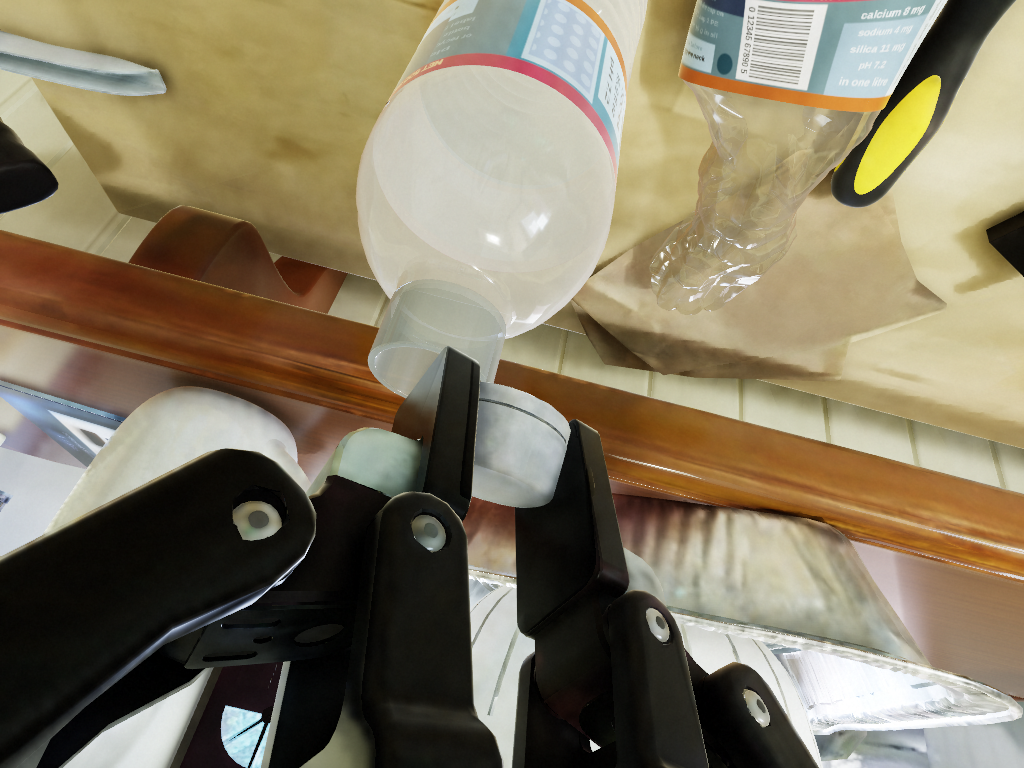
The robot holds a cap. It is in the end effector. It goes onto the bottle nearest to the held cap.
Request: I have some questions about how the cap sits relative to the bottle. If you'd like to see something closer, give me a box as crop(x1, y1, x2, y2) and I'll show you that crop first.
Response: crop(250, 140, 680, 570)
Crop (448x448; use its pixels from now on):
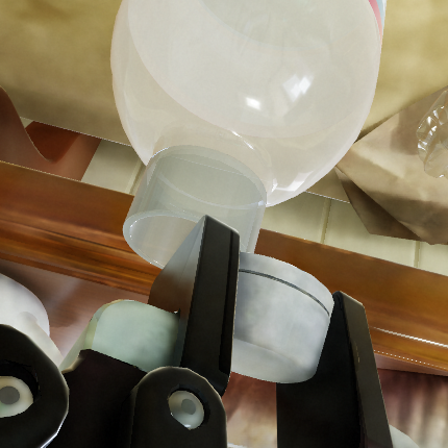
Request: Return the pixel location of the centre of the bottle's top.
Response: (186, 250)
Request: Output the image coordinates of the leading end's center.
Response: (267, 285)
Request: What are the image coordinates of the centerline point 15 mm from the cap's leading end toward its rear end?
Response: (244, 358)
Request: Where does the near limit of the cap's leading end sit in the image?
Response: (280, 258)
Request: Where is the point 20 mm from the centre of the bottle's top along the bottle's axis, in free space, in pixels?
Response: (155, 343)
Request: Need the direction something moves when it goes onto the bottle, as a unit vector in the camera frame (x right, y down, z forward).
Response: [0.20, -0.84, 0.50]
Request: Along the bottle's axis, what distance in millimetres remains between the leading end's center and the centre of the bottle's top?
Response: 3.5 mm
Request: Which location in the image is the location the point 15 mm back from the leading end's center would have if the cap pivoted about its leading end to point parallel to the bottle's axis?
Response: (250, 357)
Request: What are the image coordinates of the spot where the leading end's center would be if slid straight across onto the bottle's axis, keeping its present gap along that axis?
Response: (181, 265)
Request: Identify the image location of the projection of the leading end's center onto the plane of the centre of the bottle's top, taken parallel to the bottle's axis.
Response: (271, 270)
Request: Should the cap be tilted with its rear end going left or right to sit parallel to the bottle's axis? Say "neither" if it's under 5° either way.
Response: neither
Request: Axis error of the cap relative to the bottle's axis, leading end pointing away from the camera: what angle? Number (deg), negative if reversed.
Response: -4
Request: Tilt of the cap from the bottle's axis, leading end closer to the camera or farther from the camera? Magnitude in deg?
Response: closer, 4°
